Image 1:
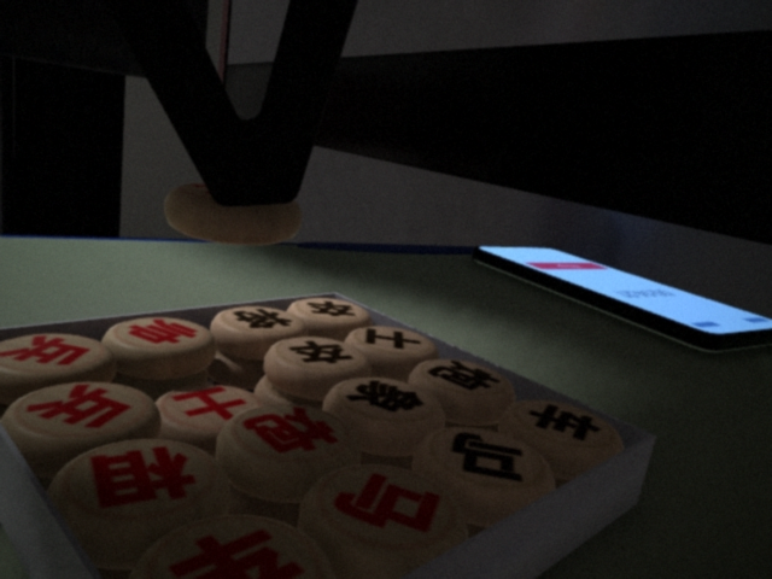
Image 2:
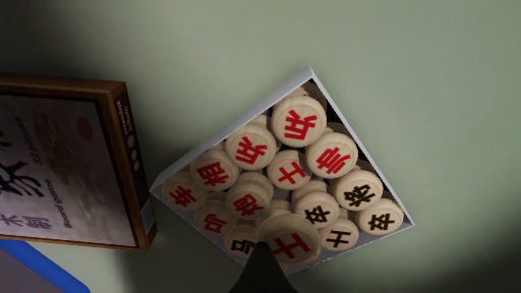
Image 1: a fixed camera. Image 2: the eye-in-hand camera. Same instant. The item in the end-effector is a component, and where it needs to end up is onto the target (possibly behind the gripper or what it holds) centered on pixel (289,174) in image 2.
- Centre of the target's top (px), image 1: (212, 404)
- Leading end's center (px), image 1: (233, 232)
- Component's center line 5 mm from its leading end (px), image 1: (235, 207)
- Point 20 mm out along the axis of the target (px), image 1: (219, 319)
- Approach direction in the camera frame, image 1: [-0.14, 0.96, 0.25]
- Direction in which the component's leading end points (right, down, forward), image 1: [-0.14, 0.95, 0.27]
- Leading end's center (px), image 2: (287, 231)
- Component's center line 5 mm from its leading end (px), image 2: (287, 241)
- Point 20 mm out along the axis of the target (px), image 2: (291, 198)
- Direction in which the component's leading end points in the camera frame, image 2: [0.08, -0.51, 0.86]
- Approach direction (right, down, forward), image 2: [0.06, -0.52, 0.85]
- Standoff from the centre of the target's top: 39.6 mm
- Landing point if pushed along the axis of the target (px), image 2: (285, 176)
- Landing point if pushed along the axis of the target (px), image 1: (218, 410)

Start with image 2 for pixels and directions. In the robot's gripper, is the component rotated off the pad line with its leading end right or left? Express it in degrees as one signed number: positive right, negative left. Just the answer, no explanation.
4

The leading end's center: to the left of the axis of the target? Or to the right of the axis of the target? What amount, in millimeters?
Left, 2.5 mm

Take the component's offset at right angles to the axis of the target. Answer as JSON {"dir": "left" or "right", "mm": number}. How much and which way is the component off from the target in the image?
{"dir": "left", "mm": 2.5}

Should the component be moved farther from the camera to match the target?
No

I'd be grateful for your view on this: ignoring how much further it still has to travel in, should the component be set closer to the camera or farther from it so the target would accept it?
closer

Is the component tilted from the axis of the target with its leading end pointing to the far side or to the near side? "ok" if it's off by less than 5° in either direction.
ok

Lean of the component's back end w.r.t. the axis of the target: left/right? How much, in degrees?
Left, 1°
